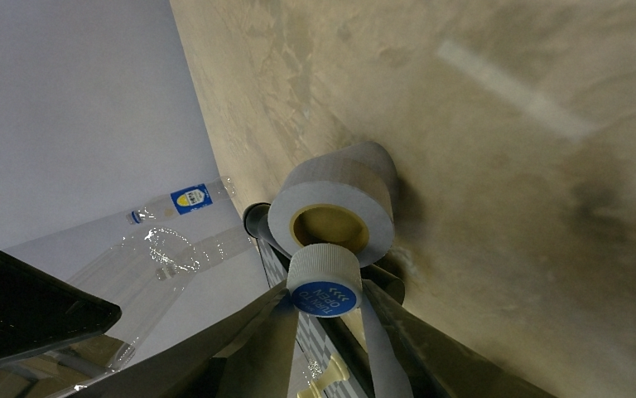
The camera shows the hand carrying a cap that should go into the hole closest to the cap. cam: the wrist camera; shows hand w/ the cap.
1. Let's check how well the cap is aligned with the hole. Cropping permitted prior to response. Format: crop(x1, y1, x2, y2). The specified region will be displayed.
crop(260, 160, 430, 330)
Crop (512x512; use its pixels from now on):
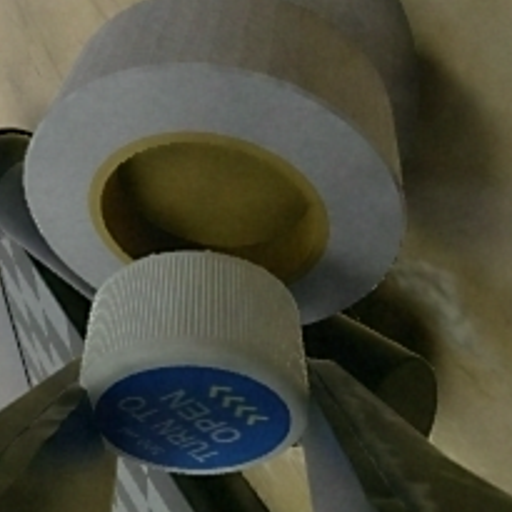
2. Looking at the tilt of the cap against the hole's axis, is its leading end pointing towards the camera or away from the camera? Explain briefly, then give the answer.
If it were straight, the cap would be seen about 58° from end-on
It's seen about 54° from end-on
Its tail end leans 58 - 54 = 4° towards the camera, so its leading end points away from the camera
Answer: Away
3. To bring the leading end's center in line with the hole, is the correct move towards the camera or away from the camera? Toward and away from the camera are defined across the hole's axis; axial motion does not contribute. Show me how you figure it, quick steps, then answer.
Leading end at (194, 319), hole at (204, 224)
Gap along the axis ≈ 8.2 mm
Pushed straight in, it lands at (202, 274)
Its miss has a component of 49.0 px away from the camera
Scale that way ≈ 4.2 px/mm
Offset = 49.0 / 4.2 = 11.7 mm
Answer: Towards
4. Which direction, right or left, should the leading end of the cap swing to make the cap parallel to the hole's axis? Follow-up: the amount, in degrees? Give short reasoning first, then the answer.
Leading end at (194, 319)
10 mm back along its center line: (193, 383)
If it were straight, that would be at (182, 384)
The difference has a component of 9.8 px right
At about 7.51 px/mm, that's 9.8 / 7.51 = 1.3 mm
Its tail end leans asin(1.3 / 10) = 7° that way, so its leading end points left
Answer: Right, 7 deg
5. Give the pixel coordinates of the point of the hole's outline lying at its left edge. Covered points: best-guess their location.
(100, 203)
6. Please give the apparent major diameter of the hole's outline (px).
218 px
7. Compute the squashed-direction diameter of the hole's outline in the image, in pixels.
144 px
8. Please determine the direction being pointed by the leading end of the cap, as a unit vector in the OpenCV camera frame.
[0.05, -0.58, 0.81]
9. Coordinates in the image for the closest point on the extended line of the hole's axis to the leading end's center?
(195, 270)
